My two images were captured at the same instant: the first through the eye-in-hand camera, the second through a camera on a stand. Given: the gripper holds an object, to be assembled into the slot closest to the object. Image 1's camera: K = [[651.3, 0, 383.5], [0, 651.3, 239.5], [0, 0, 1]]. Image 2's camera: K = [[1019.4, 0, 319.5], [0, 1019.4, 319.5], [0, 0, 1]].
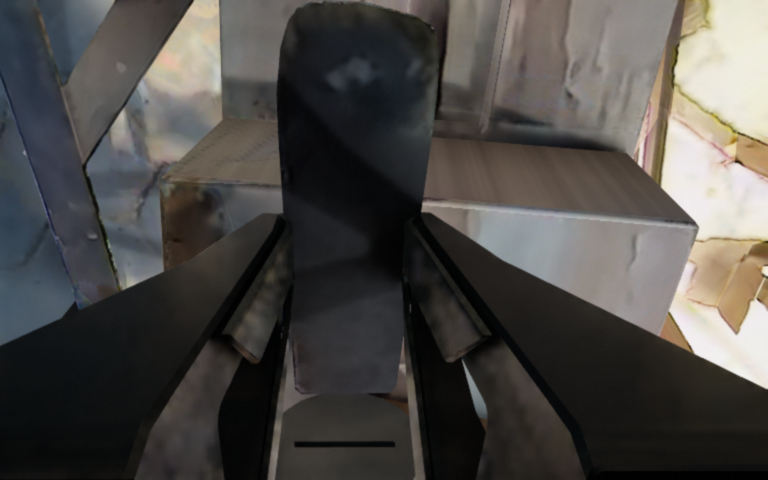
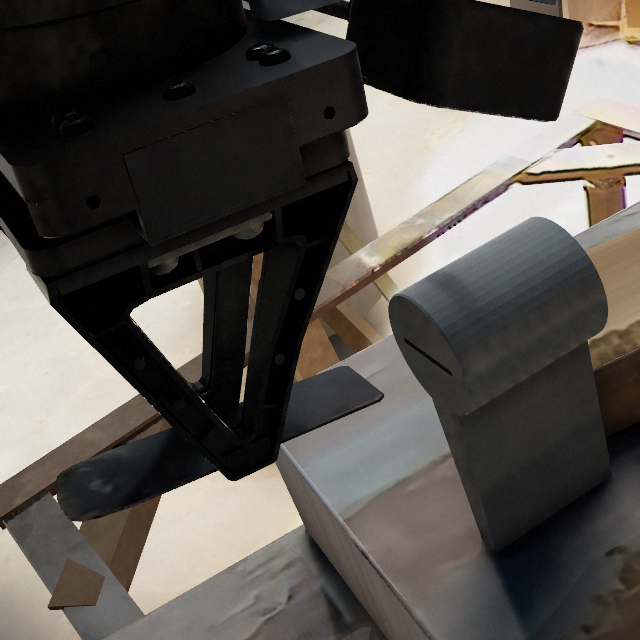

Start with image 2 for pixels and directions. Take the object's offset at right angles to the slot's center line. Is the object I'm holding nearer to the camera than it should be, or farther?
It's nearer than it should be.
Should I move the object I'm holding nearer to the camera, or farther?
I should move it farther.
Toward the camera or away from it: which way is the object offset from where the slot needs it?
Toward
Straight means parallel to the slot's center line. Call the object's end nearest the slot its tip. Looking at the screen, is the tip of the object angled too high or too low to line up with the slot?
Too low
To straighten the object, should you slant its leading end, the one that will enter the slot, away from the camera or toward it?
toward
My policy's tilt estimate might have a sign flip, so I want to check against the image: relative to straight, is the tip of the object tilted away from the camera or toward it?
The tip is tilted away from the camera.
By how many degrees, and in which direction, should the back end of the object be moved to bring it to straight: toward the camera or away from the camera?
6°, away from the camera
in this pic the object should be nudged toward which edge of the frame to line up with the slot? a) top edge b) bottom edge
b
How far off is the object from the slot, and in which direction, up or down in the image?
2.7 mm up
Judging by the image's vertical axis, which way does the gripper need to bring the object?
Down
